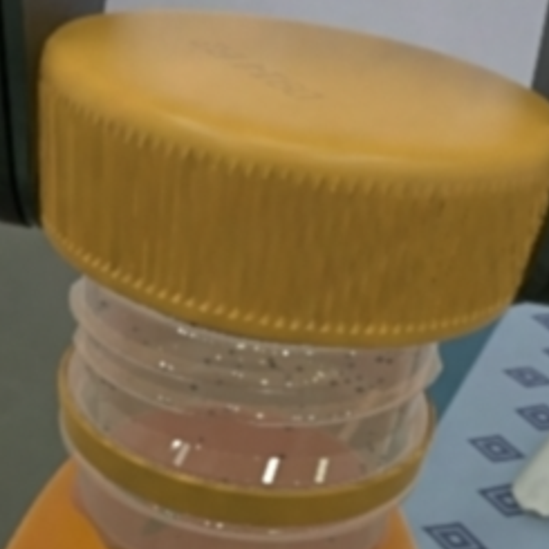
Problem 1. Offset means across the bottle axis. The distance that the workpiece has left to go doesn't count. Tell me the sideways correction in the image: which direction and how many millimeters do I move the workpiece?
Left, 0.9 mm
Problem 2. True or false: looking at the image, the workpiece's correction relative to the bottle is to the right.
False
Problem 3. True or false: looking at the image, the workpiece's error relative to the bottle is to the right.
True
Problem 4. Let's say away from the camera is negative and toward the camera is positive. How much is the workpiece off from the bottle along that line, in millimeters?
+5.1 mm
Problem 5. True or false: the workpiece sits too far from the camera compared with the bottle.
False
